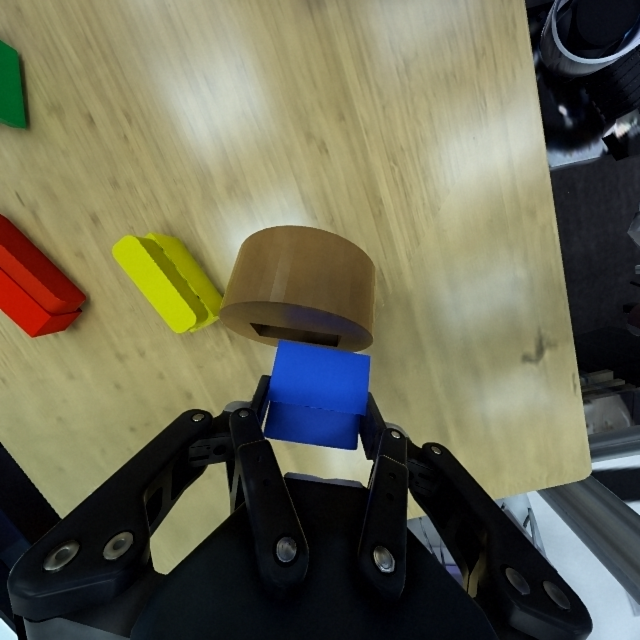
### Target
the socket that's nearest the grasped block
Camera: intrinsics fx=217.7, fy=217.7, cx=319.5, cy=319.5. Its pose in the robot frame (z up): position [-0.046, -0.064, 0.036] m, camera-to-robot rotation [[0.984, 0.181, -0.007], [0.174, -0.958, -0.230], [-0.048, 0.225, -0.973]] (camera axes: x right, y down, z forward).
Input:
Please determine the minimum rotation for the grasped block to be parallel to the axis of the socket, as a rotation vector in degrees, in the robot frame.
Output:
[-1, 0, 0]
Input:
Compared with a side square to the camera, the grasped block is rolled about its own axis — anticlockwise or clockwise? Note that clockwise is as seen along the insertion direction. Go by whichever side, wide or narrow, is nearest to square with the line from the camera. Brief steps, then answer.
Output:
Across its leading end, its midline runs from (280, 345) to (363, 359)
Square to the camera, that would run from (280, 346) to (365, 358)
So it's rolled about 6° clockwise
Answer: Clockwise
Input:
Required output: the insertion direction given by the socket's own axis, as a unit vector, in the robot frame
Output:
[-0.04, 0.83, -0.56]
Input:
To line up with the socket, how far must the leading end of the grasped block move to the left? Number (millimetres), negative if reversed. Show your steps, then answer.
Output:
Leading end at (322, 352), socket at (296, 335)
Gap along the axis ≈ 8.9 mm
Pushed straight in, it lands at (324, 340)
Its miss has a component of 27.7 px to the right
Scale that way ≈ 1.33 px/mm
Offset = 27.7 / 1.33 = 20.8 mm
Answer: 20.8
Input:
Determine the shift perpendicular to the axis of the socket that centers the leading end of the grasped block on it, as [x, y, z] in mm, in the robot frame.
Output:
[-20.7, 0.7, 2.4]
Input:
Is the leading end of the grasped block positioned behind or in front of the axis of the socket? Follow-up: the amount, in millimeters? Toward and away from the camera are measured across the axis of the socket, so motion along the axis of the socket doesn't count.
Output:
Hard to tell from this view: probably between 8.0 mm in front and 4.0 mm behind. I'd look again from closer, or from another side.
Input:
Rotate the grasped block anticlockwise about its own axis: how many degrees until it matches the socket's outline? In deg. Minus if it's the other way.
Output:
5
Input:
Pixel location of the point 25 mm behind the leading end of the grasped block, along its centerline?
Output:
(317, 387)
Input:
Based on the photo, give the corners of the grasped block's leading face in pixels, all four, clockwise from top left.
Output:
(279, 339), (371, 355), (357, 362), (281, 349)
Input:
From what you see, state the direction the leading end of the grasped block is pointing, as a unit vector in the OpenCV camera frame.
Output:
[0.15, -0.93, 0.35]
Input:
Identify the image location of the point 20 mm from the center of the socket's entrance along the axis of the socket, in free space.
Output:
(291, 362)
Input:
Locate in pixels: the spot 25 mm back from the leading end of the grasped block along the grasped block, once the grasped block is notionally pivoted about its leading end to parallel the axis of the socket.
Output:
(317, 387)
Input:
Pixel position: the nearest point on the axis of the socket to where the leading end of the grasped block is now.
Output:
(294, 347)
